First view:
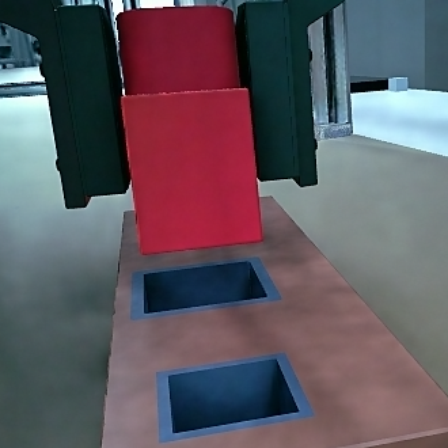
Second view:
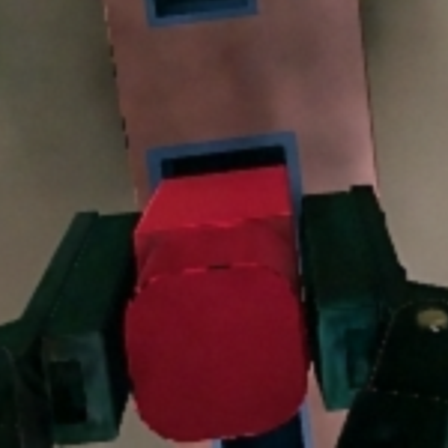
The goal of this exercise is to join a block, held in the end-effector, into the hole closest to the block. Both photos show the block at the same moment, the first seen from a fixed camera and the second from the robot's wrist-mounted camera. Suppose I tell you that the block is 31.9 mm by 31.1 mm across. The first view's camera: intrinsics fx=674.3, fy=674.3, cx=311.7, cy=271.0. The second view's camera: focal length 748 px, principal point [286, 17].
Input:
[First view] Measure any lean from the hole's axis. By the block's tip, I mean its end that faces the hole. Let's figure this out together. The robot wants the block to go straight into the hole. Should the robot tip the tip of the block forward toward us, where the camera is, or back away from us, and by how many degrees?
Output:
Back away from us, 8 degrees.
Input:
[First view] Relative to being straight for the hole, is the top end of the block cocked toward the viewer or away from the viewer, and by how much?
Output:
Away from the viewer, 8°
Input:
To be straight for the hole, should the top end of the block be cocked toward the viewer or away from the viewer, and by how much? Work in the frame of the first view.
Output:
Toward the viewer, 8°
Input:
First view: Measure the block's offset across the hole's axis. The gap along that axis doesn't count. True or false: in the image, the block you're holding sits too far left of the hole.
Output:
False
